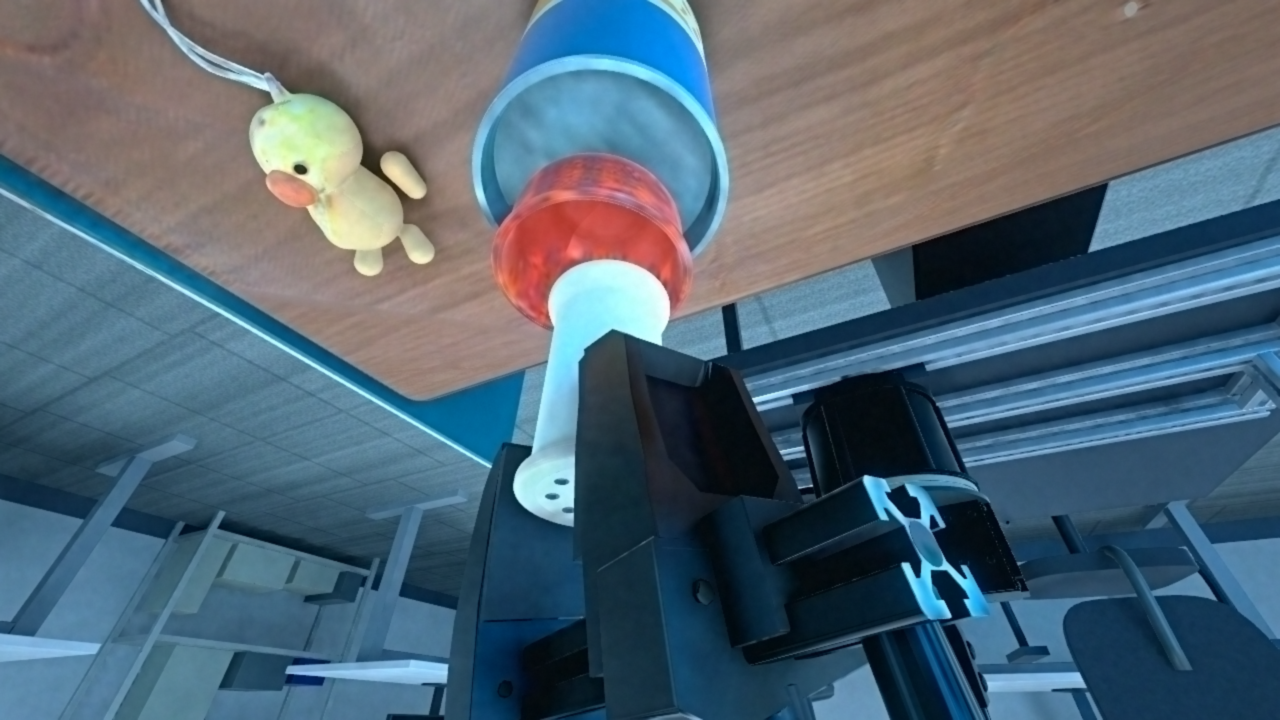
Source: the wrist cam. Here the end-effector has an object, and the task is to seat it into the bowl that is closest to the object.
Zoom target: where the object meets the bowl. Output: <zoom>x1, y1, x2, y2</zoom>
<zoom>420, 100, 830, 510</zoom>
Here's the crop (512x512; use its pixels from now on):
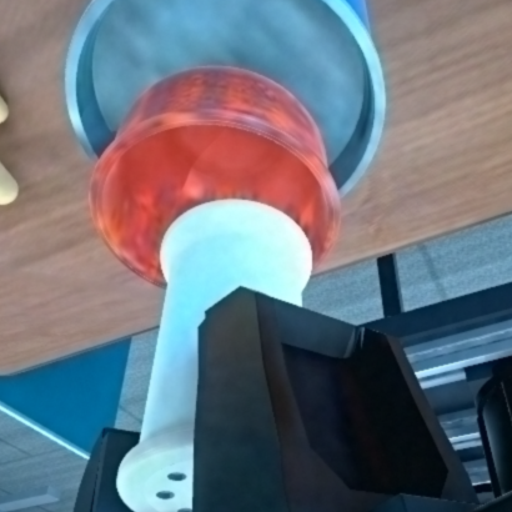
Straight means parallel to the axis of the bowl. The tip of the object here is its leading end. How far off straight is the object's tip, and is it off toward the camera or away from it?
4°, away from the camera
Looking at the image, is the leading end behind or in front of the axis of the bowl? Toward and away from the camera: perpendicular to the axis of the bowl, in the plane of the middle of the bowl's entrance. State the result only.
Behind
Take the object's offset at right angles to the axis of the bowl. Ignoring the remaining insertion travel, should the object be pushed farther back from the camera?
No.
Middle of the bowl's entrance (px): (216, 224)
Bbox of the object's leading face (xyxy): [160, 198, 312, 311]
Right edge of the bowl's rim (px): (327, 235)
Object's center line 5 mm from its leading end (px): (235, 277)
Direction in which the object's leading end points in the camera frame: [0.00, -0.75, 0.66]
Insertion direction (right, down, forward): [0.01, -0.79, 0.61]
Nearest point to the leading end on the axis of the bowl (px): (215, 235)
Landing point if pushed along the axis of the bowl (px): (237, 249)
